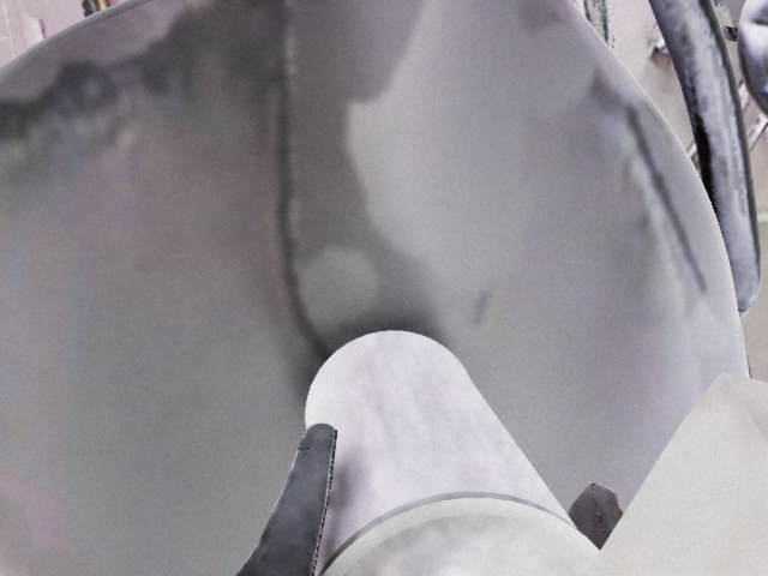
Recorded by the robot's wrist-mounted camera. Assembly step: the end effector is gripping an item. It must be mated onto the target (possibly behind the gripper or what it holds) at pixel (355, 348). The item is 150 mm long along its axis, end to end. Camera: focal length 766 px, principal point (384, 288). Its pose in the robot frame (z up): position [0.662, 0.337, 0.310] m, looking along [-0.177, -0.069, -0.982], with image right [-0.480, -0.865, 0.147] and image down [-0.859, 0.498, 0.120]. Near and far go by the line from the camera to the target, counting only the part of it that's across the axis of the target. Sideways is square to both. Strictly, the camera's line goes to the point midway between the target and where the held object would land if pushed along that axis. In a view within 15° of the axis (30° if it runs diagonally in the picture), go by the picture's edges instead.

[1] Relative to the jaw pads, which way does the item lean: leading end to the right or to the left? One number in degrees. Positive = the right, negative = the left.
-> -1
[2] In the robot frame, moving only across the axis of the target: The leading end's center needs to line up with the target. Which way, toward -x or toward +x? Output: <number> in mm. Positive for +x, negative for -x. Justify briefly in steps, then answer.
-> Move to the right ≈ 0.2 mm, along [-0.01, -1.00, 0.00]
Move further from the camera ≈ -19.5 mm, along [-1.00, 0.01, 0.00]
x: 0.2 × -0.01 + -19.5 × -1.0 = 19.5 mm
Answer: 19.5
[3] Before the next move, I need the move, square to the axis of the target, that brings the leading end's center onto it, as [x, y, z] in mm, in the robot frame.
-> [19.5, -0.4, 0.0]
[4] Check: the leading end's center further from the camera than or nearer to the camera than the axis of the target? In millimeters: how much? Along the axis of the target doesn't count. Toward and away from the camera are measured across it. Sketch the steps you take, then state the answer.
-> Leading end at (391, 413), target at (355, 348)
Gap along the axis ≈ 15.0 mm
Pushed straight on, it lands at (384, 400)
Its miss has a component of 58.8 px further from the camera
Scale that way ≈ 3.02 px/mm
Offset = 58.8 / 3.02 = 19.5 mm
Answer: further, 19.5 mm
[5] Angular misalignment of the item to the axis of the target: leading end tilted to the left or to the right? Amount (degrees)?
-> right, 4°
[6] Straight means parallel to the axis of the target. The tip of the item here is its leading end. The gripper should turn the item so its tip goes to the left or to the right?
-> So the tip goes to the left.
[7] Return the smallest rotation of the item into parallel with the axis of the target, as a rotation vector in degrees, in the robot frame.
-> [4, 0, 0]
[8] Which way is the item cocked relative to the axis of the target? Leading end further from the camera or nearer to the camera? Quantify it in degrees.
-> 0°
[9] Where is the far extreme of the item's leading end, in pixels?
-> (430, 482)
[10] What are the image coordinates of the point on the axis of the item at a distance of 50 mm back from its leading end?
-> (411, 479)
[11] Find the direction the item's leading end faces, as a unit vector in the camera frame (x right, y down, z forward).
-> [-0.09, -0.16, 0.98]
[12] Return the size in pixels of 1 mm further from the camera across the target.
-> 3.1
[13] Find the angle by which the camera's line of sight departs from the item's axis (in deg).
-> 19°
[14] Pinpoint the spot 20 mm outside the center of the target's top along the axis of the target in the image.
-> (363, 361)
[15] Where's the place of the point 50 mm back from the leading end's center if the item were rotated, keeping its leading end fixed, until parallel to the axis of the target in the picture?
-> (424, 471)
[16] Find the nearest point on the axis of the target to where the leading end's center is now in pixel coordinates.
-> (361, 358)
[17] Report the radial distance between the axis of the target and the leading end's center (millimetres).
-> 19.5 mm
